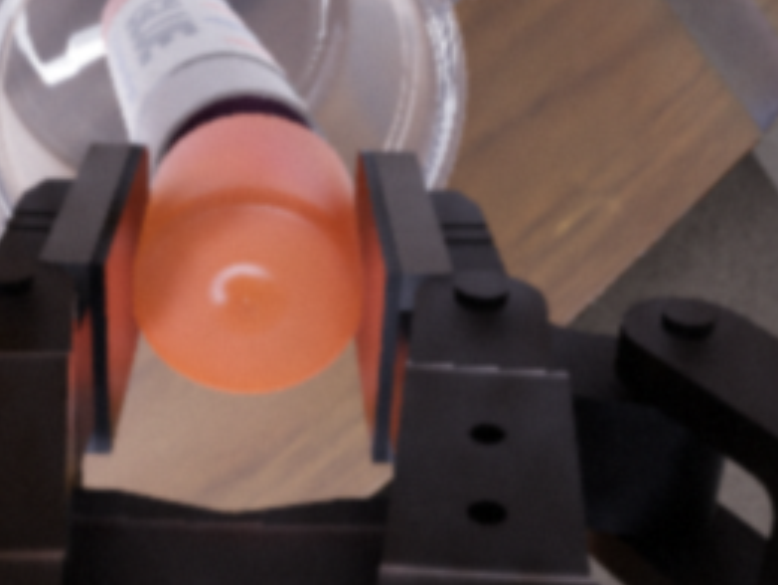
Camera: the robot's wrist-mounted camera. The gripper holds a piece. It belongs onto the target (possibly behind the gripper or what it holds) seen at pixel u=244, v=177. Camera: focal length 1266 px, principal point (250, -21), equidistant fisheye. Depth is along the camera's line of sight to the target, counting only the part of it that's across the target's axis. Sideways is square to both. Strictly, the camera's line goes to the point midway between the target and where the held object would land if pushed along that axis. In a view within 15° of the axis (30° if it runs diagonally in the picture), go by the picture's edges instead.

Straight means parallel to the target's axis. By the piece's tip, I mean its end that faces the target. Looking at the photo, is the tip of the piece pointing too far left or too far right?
It's pointing too far right.
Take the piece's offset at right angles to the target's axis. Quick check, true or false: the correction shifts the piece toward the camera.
True
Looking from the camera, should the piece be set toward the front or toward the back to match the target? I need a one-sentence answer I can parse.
It should be set toward the front.
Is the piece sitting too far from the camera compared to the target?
Yes
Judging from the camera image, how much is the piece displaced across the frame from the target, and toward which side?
1.1 mm toward the left
